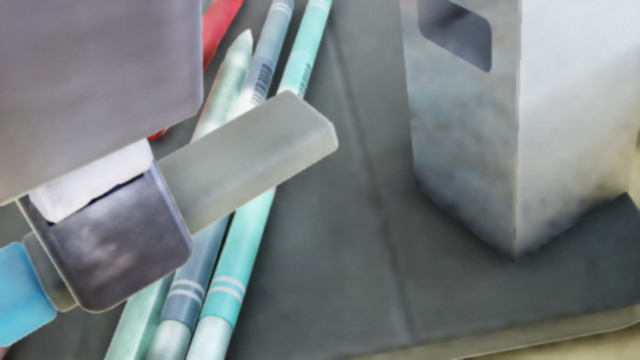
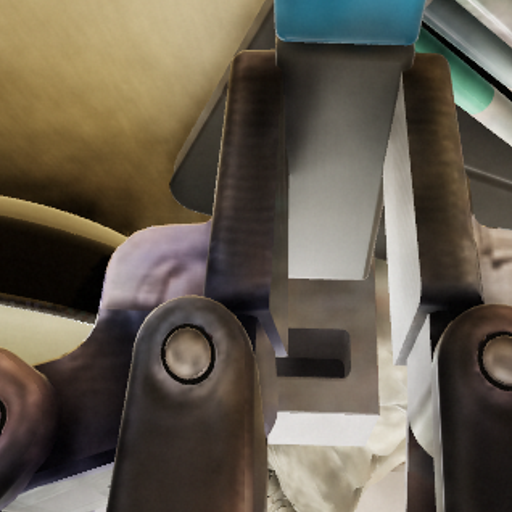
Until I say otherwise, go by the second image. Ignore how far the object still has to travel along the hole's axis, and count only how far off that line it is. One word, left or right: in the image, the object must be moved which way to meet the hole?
left

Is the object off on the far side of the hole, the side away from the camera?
Yes

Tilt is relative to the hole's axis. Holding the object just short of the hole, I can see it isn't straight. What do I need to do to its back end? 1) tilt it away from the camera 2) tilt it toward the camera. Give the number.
2

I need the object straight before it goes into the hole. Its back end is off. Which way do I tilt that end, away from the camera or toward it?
Toward the camera.
